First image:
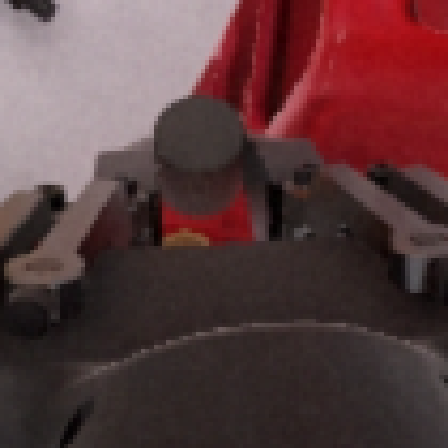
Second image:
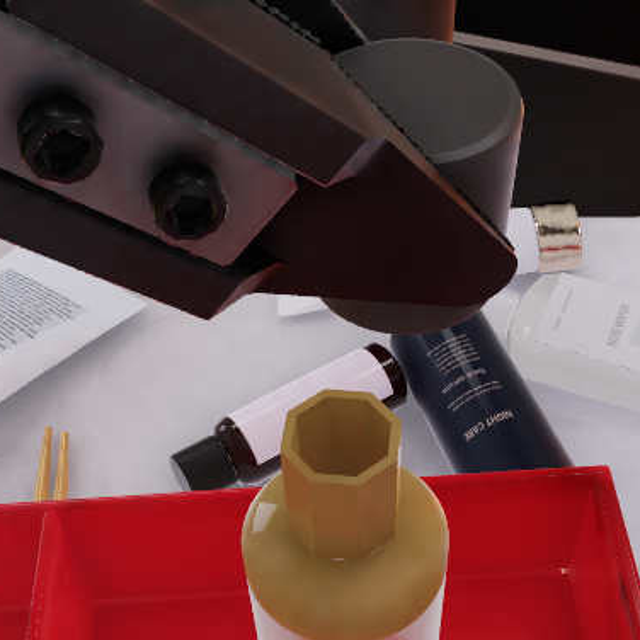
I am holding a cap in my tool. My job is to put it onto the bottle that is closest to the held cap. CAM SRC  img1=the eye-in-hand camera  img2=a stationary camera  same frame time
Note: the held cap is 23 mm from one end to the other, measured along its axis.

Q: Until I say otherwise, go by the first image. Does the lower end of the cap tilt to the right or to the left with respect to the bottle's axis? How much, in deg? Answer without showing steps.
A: right, 1°
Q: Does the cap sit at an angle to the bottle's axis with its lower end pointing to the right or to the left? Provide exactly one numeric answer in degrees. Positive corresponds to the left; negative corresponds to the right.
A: -1
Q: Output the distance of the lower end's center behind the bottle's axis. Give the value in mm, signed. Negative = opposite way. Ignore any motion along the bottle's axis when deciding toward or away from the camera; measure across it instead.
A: 7.5
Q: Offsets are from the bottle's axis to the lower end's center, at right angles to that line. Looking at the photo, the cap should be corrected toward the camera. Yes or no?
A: Yes
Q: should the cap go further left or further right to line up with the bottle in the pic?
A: further left
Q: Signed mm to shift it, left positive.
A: 2.6 mm
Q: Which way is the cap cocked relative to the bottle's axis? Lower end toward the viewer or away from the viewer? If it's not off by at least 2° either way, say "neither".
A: neither
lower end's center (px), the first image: (198, 180)
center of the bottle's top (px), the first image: (184, 258)
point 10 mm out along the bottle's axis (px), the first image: (185, 244)
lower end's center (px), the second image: (403, 269)
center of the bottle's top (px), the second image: (340, 435)
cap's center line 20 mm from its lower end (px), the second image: (410, 120)
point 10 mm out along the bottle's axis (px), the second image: (338, 389)
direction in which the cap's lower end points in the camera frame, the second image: [0.01, 0.64, 0.77]
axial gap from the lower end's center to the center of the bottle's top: 32.7 mm
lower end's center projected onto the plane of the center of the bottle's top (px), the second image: (397, 441)
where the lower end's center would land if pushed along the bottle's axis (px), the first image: (195, 234)
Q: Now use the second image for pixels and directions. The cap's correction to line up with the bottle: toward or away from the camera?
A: Away
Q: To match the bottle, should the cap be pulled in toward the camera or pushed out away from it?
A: Pushed out
